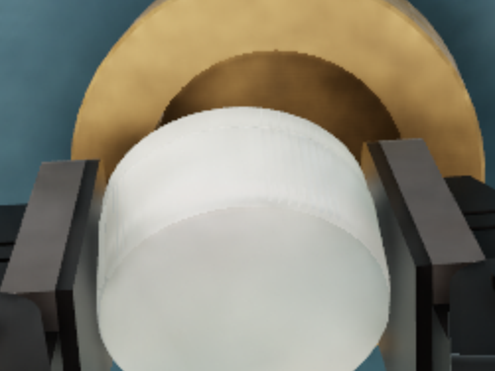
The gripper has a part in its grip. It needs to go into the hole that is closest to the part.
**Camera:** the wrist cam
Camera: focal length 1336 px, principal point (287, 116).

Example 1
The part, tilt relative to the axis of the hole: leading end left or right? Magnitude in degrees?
left, 11 degrees
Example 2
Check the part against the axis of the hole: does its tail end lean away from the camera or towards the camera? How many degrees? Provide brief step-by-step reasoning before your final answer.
Leading end at (236, 212)
10 mm back along its center line: (241, 273)
If it were straight, that would be at (229, 241)
The difference has a component of 31.7 px away from the camera
At about 8.73 px/mm, that's 31.7 / 8.73 = 3.6 mm
Its tail end leans asin(3.6 / 10) = 21° that way, so its leading end points towards the camera
Final answer: away, 21 degrees
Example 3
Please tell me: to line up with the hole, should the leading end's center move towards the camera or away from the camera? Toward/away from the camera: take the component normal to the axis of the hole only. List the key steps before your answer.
Leading end at (236, 212), hole at (276, 178)
Gap along the axis ≈ 13.1 mm
Pushed straight in, it lands at (244, 179)
Its miss has a component of 6.5 px away from the camera
Scale that way ≈ 7.72 px/mm
Offset = 6.5 / 7.72 = 0.8 mm
Final answer: towards
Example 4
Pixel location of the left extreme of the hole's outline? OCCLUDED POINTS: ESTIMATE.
(147, 153)
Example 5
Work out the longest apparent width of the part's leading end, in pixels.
267 px
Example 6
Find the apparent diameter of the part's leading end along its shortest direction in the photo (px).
199 px
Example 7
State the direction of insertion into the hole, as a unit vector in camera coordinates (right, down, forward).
[0.04, -0.24, 0.97]
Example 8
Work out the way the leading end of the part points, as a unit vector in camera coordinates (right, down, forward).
[-0.09, -0.61, 0.79]
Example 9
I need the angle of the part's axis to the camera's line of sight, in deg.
42 degrees
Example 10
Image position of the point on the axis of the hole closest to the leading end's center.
(271, 212)
